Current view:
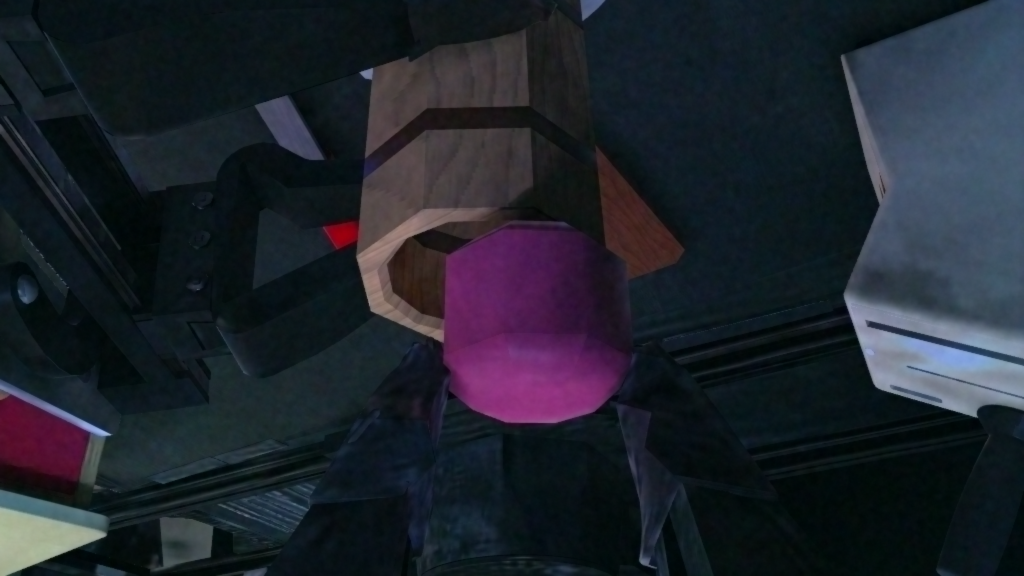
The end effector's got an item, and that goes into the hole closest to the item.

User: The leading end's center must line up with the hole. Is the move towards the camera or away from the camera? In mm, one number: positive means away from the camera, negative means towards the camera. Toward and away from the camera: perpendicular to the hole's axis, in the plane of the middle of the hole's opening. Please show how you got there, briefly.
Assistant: Leading end at (532, 251), hole at (483, 281)
Gap along the axis ≈ 5.2 mm
Pushed straight in, it lands at (531, 225)
Its miss has a component of 55.3 px towards the camera
Scale that way ≈ 3.4 px/mm
Offset = 55.3 / 3.4 = 16.3 mm
Final answer: 16.3
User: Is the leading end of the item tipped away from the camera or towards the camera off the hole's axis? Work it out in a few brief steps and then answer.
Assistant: Leading end at (532, 251)
20 mm back along its center line: (535, 369)
If it were straight, that would be at (537, 364)
The difference has a component of 5.1 px away from the camera
At about 3.18 px/mm, that's 5.1 / 3.18 = 1.6 mm
Its rear end leans asin(1.6 / 20) = 5° that way, so its leading end points towards the camera
Final answer: towards
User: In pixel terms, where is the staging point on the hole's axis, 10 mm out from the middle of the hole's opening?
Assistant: (483, 331)
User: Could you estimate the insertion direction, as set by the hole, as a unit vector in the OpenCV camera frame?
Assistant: [-0.02, -0.84, 0.54]
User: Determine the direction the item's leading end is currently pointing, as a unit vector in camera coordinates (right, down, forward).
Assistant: [-0.01, -0.88, 0.47]
